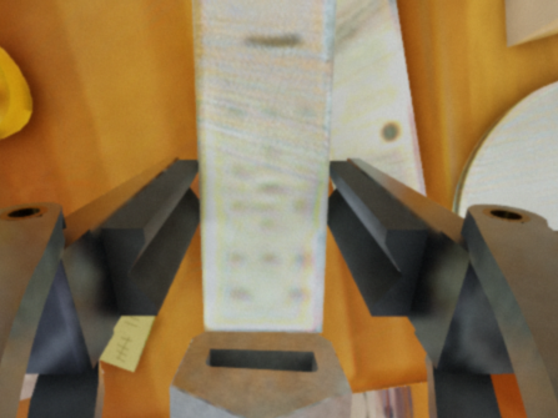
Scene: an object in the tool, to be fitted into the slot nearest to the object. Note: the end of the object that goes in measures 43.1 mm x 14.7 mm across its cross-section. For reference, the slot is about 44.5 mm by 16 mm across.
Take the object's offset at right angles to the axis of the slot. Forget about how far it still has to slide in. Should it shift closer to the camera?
No
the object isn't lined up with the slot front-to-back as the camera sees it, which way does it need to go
back, away from the camera
